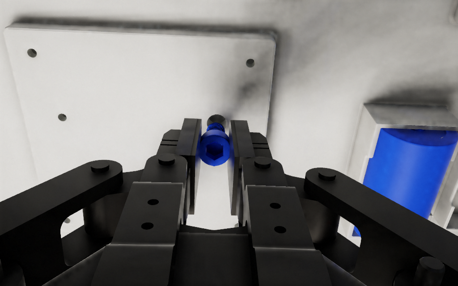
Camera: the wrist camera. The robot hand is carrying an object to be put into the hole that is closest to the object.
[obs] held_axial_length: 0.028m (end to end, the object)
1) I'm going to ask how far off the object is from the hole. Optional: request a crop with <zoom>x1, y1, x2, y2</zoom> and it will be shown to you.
<zoom>160, 90, 260, 190</zoom>
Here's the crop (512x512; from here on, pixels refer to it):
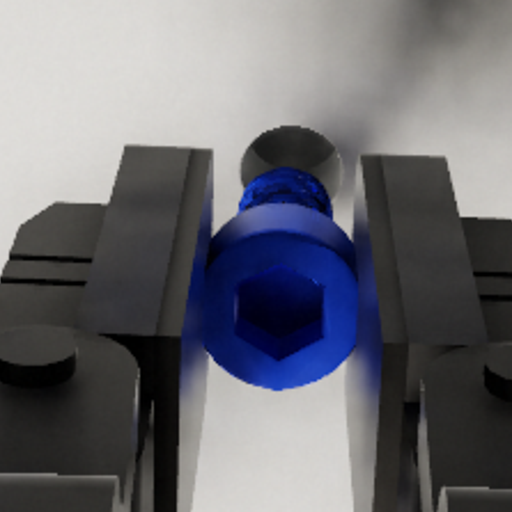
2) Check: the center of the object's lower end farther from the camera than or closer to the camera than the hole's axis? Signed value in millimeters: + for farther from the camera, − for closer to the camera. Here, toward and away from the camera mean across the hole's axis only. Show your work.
Leading end at (285, 210), hole at (291, 172)
Gap along the axis ≈ 3.1 mm
Pushed straight in, it lands at (286, 194)
Its miss has a component of 22.0 px farther from the camera
Scale that way ≈ 9.91 px/mm
Offset = 22.0 / 9.91 = 2.2 mm
=> 2.2
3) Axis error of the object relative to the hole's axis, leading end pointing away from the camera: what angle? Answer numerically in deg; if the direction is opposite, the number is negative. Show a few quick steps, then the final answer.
If it were straight, the object would be seen about 29° from end-on
It's seen about 16° from end-on
Its back end leans 29 - 16 = 13° closer to the camera, so its leading end points farther from the camera
=> 13
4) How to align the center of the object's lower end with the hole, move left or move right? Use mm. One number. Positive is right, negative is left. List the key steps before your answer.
Leading end at (285, 210), hole at (291, 172)
Gap along the axis ≈ 3.1 mm
Pushed straight in, it lands at (286, 194)
Its miss has a component of 3.9 px left
Scale that way ≈ 11.28 px/mm
Offset = 3.9 / 11.28 = 0.3 mm
=> 0.3
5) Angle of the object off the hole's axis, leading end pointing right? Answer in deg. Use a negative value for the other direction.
0
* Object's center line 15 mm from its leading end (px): (282, 260)
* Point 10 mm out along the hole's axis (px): (288, 227)
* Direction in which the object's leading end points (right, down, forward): [-0.01, -0.30, 0.95]
